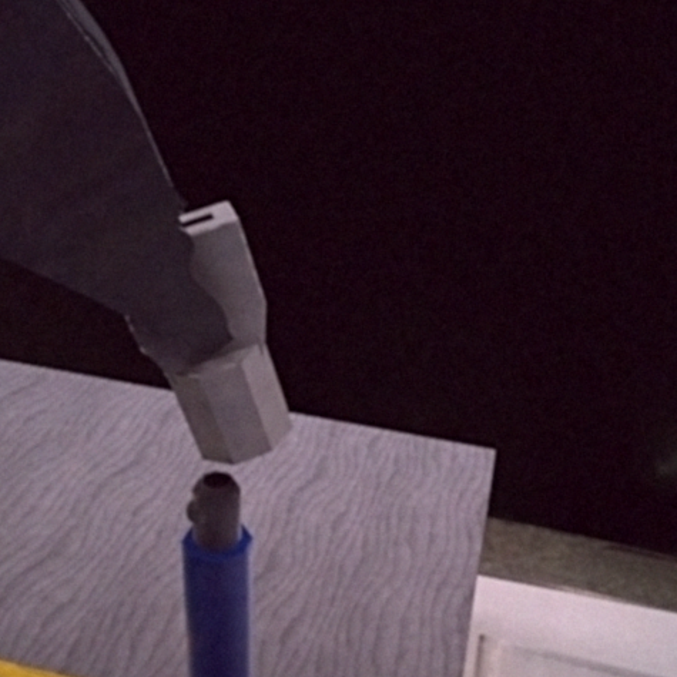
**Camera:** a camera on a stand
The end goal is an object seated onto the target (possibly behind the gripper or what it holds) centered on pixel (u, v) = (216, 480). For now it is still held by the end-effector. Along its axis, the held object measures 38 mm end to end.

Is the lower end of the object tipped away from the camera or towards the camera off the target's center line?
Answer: Away
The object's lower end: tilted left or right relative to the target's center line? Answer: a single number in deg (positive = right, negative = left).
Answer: 17
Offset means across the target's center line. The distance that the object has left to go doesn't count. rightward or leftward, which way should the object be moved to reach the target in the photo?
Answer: leftward
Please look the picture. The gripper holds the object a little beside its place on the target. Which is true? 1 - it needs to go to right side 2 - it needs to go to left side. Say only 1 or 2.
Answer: 2
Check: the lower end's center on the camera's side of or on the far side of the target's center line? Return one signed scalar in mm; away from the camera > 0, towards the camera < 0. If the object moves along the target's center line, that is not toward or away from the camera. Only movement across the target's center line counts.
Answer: 1
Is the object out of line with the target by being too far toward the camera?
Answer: No
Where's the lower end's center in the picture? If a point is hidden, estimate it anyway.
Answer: [245, 434]
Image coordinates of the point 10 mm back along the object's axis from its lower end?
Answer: [227, 386]
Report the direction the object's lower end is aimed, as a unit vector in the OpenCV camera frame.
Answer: [0.21, 0.80, 0.57]
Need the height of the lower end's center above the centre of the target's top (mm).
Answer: 9
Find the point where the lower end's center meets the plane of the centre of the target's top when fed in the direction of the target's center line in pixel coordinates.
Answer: [245, 475]
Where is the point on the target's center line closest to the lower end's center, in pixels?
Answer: [215, 438]
